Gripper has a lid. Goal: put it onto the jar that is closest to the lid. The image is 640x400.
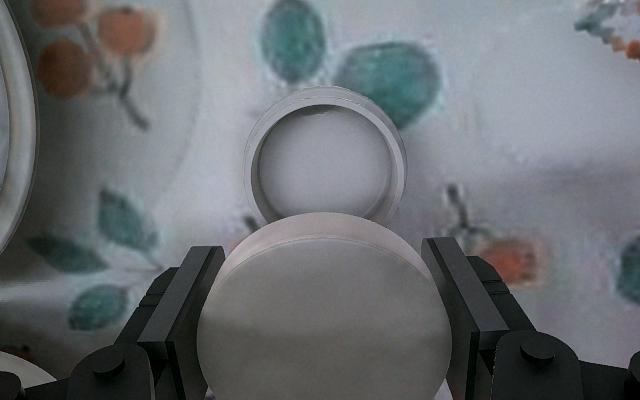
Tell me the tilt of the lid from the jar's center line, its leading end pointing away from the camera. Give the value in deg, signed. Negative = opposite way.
-7
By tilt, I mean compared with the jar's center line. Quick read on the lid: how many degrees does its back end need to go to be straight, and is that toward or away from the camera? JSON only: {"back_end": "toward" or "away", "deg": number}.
{"back_end": "toward", "deg": 7}
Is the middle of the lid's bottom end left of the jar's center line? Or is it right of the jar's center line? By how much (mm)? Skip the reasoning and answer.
1.4 mm right
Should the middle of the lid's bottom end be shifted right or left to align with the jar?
Left
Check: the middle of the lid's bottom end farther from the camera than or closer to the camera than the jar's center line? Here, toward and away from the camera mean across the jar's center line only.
Farther
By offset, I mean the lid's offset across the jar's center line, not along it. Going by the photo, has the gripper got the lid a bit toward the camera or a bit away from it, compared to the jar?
A bit away from the camera, 26.0 mm.
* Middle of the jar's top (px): [323, 179]
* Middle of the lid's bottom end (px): [324, 318]
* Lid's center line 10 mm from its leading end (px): [323, 346]
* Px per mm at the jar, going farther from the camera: 3.7
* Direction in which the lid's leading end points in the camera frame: [0.02, -0.34, 0.94]
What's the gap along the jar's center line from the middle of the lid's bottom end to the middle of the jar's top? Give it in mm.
Hard to tell from nearly end-on: about 20 to 34 mm. A side view would settle it.
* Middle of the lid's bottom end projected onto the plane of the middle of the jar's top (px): [325, 271]
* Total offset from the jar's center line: 26.0 mm
